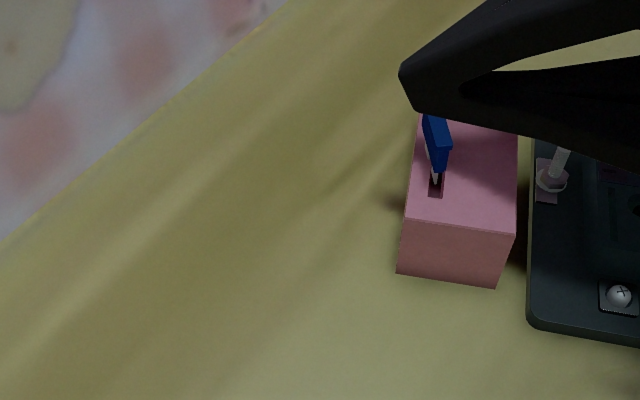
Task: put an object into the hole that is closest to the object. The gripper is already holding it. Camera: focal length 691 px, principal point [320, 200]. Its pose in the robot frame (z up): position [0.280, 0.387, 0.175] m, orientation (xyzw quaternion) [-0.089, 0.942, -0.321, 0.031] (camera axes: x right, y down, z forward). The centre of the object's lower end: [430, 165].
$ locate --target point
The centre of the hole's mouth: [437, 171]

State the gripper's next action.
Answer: Roll the object 17 deg clockwise, as seen from its rear end. Shift the object 2 mm to the right and 2 mm nearer to the camera. Then slide it straight in.
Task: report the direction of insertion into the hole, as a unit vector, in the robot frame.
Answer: [0.00, 0.00, -1.00]
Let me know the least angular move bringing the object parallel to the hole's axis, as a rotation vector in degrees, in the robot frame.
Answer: [0, -1, 0]
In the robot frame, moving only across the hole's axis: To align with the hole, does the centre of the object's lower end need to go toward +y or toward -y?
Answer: +y
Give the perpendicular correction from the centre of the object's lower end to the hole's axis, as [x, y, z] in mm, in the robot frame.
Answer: [-2.3, 1.8, 0.0]
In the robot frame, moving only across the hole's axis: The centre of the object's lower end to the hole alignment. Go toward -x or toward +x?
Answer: -x
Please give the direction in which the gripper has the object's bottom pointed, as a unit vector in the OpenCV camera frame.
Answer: [0.02, 0.61, 0.79]
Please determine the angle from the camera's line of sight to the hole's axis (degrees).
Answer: 41 deg
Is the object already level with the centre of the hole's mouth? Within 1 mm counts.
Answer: Yes
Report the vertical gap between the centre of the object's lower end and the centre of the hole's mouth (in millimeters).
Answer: 0 mm
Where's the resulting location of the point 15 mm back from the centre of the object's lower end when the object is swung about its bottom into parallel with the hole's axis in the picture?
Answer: [437, 128]
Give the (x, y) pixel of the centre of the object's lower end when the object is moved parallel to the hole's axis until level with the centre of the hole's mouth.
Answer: [430, 165]
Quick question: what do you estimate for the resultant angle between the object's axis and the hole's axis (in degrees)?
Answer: 1 deg
